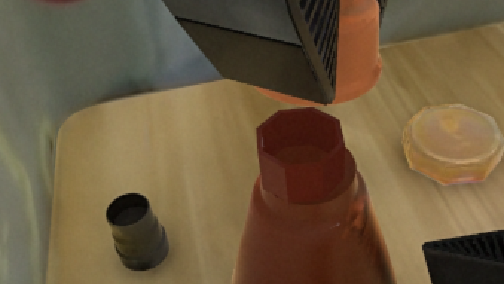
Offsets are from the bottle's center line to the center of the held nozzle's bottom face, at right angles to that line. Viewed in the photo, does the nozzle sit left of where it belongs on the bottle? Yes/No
No

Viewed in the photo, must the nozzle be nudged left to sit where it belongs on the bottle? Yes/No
Yes

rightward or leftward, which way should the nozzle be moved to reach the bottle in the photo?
leftward

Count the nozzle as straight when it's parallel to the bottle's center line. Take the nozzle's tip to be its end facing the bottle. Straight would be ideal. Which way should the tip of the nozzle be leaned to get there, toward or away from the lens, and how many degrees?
Away from the lens, 6°

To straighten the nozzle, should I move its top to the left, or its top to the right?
Top to the left

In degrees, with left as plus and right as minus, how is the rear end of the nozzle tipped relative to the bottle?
-2°
